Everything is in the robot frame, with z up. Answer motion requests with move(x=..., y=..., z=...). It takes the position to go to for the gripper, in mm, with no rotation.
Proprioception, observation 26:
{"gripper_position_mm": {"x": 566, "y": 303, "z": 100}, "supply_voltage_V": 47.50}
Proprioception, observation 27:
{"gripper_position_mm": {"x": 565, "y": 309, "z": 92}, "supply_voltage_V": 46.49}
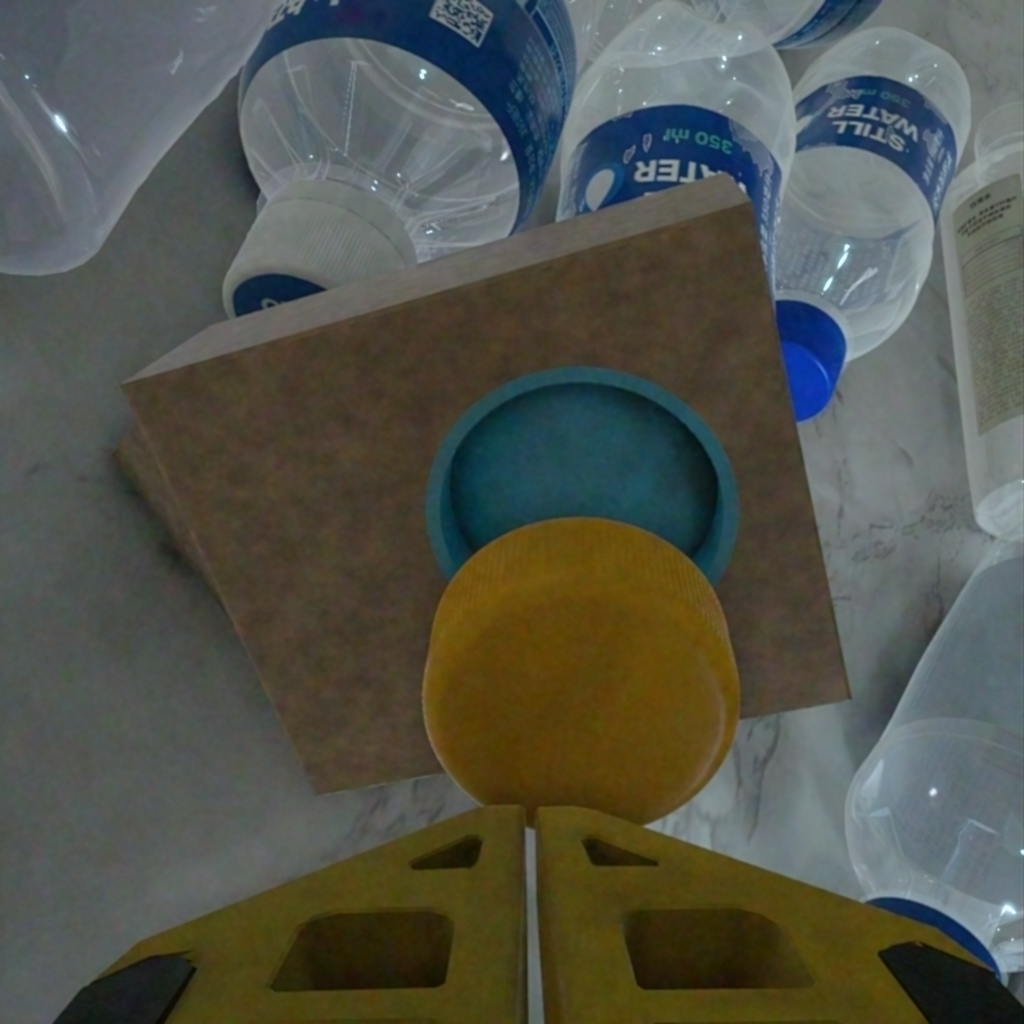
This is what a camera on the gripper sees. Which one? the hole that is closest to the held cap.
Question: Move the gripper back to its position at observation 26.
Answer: move(x=566, y=303, z=100)

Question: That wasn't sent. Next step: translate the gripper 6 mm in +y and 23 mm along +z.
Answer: move(x=565, y=315, z=115)
